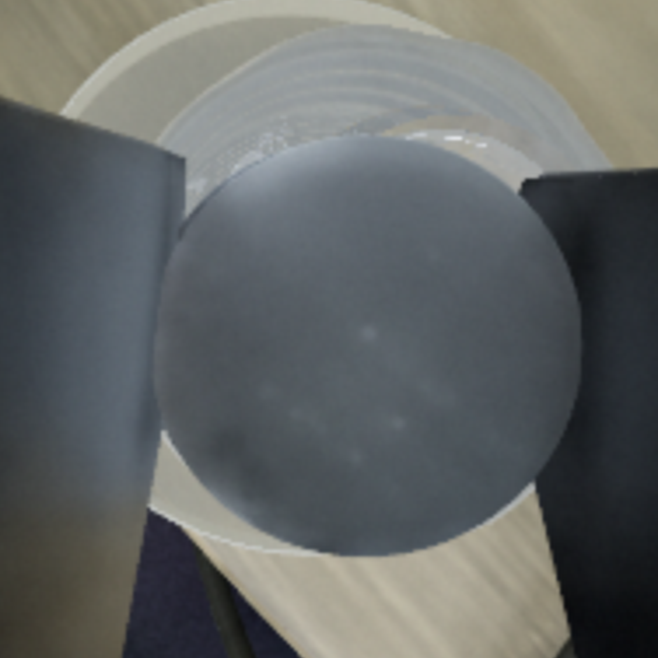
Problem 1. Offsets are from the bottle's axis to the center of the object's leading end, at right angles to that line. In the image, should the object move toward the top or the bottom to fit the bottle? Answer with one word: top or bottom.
top

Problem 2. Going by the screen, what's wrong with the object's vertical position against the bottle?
It's low

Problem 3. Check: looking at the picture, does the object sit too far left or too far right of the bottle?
Too far left
